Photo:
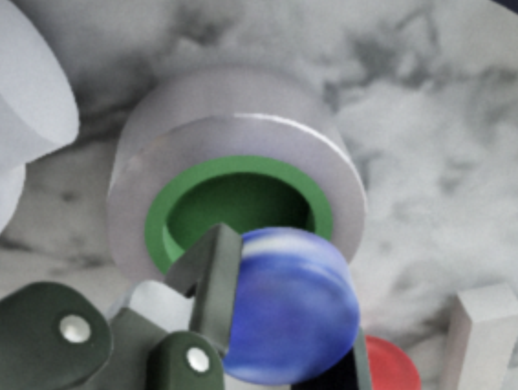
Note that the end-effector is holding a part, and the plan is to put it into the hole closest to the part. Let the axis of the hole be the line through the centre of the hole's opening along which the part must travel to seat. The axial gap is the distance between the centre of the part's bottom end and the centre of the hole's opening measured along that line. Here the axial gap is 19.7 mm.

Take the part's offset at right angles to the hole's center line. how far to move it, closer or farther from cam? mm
closer, 3 mm
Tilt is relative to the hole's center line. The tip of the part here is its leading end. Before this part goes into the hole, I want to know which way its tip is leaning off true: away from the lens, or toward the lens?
Away from the lens
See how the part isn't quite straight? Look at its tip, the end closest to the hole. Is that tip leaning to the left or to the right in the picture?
Right
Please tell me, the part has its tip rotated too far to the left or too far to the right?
Too far to the right.
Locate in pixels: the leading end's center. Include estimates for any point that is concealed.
(276, 290)
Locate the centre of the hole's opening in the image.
(241, 236)
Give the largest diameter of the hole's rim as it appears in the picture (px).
153
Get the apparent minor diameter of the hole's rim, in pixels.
116
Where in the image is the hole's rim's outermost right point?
(315, 224)
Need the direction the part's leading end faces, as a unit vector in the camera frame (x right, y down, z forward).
[-0.06, -0.56, 0.83]
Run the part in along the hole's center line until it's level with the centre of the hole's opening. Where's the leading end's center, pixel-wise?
(266, 241)
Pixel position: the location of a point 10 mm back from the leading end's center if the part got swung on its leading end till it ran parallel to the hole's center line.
(281, 320)
